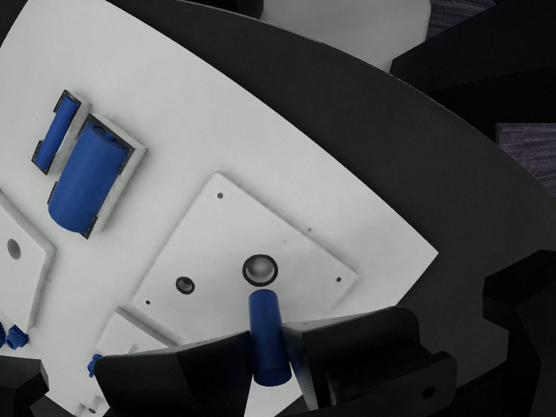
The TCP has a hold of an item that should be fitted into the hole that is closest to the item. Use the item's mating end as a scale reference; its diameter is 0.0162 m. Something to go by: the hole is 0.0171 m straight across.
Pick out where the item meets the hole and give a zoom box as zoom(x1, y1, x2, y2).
zoom(200, 240, 370, 410)
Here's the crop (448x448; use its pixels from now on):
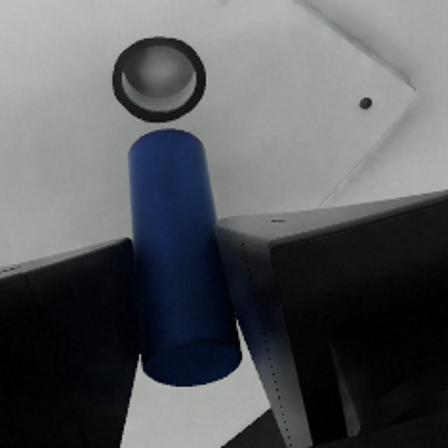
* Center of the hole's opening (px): (159, 79)
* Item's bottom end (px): (166, 155)
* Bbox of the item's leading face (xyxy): [127, 127, 205, 182]
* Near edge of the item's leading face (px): (166, 126)
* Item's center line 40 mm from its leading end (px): (187, 317)
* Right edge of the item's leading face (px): (205, 152)
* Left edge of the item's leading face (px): (127, 158)
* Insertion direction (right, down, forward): [-0.07, -0.22, 0.97]
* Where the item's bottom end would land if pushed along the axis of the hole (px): (164, 103)
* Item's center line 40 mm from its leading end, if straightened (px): (171, 280)
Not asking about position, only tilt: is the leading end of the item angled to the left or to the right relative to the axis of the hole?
Left
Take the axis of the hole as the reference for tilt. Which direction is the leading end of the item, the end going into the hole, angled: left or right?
left
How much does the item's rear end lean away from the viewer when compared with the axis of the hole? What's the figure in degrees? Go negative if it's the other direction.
14
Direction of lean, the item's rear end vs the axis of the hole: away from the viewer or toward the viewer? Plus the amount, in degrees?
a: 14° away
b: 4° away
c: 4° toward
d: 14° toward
a
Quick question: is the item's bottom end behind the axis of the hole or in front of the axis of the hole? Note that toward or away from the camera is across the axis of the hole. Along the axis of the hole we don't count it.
Behind
